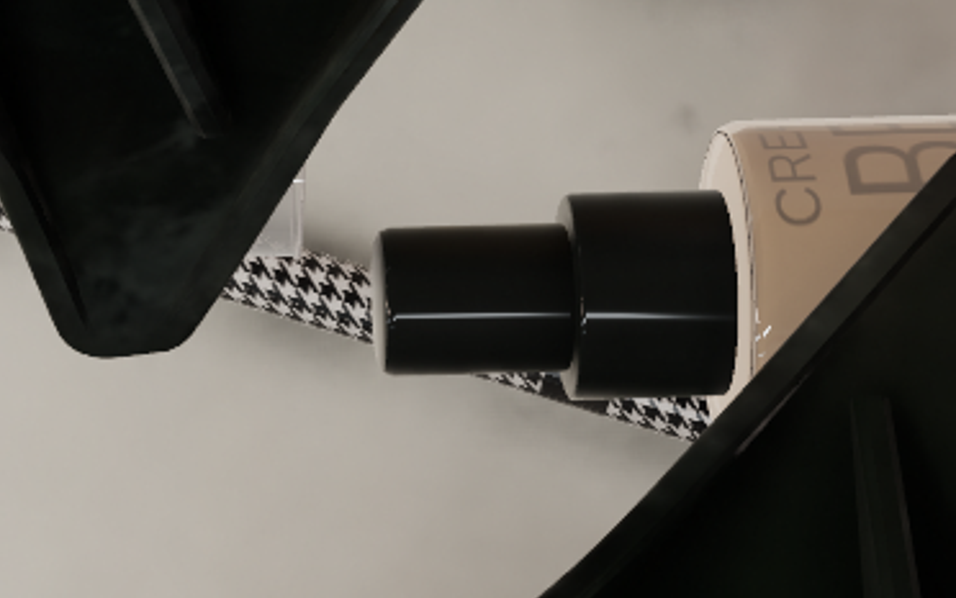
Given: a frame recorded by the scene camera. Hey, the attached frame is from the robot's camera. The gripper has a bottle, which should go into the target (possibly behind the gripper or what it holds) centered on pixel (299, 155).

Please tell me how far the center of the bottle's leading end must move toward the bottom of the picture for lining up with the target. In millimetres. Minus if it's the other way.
-15.8
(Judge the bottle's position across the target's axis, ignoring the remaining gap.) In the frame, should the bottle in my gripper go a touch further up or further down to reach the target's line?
up
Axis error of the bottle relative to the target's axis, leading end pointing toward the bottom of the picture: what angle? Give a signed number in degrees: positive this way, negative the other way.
2
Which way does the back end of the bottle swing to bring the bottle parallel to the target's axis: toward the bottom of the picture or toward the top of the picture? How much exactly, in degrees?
Down, 2°
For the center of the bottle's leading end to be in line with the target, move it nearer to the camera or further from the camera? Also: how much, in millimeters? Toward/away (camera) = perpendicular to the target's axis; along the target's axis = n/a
Can't tell exactly from this view: somewhere between 13.0 mm nearer and 7.0 mm further. I'd look again from closer, or from another side.
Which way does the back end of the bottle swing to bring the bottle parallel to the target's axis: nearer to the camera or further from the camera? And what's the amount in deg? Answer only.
Nearer, 1°
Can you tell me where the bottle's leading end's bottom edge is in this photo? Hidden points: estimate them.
(378, 377)
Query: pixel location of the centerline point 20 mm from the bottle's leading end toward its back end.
(560, 297)
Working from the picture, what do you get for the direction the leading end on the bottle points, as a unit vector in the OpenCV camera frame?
[-1.00, 0.03, -0.05]
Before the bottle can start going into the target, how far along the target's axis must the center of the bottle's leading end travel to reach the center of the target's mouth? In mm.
8.6 mm
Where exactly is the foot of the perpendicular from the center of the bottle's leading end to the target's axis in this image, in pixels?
(378, 156)
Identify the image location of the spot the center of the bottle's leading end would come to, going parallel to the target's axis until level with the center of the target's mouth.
(297, 301)
